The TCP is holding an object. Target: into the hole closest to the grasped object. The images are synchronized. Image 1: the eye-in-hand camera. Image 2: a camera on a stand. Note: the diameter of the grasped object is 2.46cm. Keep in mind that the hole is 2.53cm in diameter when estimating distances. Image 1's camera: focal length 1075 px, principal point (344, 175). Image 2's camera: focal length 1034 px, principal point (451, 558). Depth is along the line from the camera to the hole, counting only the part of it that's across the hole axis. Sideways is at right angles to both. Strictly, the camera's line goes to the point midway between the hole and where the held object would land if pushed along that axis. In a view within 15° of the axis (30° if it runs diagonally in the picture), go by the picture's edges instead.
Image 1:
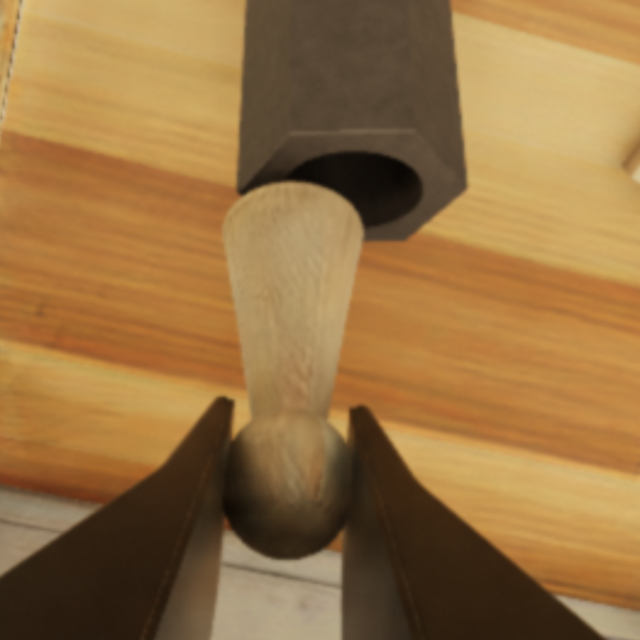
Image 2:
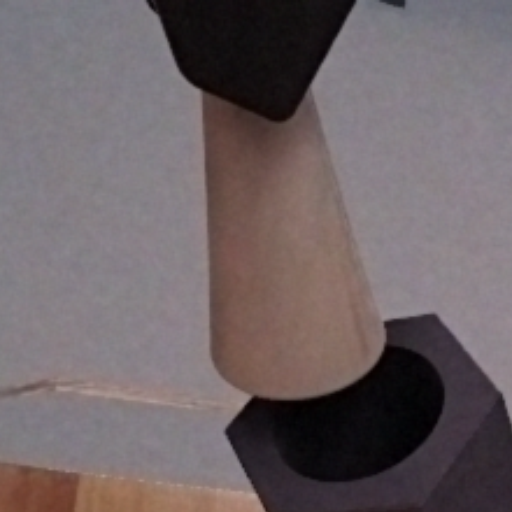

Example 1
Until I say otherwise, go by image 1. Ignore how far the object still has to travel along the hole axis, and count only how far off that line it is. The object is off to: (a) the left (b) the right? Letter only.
a
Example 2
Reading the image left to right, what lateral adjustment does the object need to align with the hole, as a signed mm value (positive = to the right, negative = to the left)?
+10.5 mm
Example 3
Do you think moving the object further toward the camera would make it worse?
No
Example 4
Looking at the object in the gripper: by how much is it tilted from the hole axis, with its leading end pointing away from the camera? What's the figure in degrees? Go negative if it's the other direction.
14
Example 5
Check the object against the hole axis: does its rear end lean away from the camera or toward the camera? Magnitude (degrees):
toward, 14°
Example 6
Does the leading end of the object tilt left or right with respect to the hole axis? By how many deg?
0°
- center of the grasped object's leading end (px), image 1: (293, 230)
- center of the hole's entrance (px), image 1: (352, 192)
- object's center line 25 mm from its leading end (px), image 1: (291, 341)
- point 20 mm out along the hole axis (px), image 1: (354, 291)
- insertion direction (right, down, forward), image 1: [-0.01, -0.83, 0.56]
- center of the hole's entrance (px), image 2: (357, 410)
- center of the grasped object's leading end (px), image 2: (299, 345)
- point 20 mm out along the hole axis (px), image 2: (306, 304)
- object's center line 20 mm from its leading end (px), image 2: (277, 218)
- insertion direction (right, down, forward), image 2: [0.25, 0.55, 0.80]
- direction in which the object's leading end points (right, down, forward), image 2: [0.02, 0.65, 0.76]
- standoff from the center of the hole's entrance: 6.4 mm
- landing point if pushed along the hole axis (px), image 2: (314, 376)
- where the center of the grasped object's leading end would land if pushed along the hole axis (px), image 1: (293, 200)
